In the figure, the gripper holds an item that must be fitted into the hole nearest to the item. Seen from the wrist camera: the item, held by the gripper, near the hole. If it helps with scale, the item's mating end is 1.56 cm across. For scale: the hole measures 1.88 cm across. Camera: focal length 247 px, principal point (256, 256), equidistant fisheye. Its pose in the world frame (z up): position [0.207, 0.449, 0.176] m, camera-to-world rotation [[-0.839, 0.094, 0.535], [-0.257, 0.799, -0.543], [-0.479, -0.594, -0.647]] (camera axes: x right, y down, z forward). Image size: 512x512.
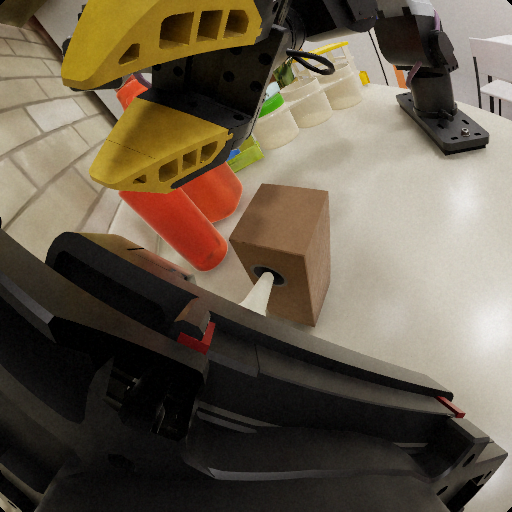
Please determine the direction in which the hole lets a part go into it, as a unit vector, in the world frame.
[-0.18, -0.98, 0.00]
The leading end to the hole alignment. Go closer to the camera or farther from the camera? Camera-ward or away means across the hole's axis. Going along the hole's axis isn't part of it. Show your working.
Leading end at (269, 273), hole at (268, 276)
Gap along the axis ≈ 0.7 mm
Pushed straight in, it lands at (270, 272)
Its miss has a component of 3.5 px closer to the camera
Scale that way ≈ 0.72 px/mm
Offset = 3.5 / 0.72 = 4.9 mm
=> farther
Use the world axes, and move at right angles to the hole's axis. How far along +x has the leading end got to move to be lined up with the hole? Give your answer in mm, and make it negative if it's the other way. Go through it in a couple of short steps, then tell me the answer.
Move right ≈ 0.1 mm, along [-0.77, 0.14, -0.63]
Move farther from the camera ≈ 4.9 mm, along [0.62, -0.11, -0.78]
x: 0.1 × -0.77 + 4.9 × 0.62 = 3.0 mm
=> +3.0
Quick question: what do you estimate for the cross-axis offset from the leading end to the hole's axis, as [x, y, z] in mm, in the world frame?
[2.9, -0.5, -3.9]
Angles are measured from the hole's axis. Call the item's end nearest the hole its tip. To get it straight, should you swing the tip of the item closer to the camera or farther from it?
closer
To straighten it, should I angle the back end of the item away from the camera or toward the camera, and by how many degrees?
Away from the camera, 11 degrees
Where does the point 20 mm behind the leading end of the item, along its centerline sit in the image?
(255, 303)
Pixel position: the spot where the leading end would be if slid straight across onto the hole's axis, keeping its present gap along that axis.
(268, 277)
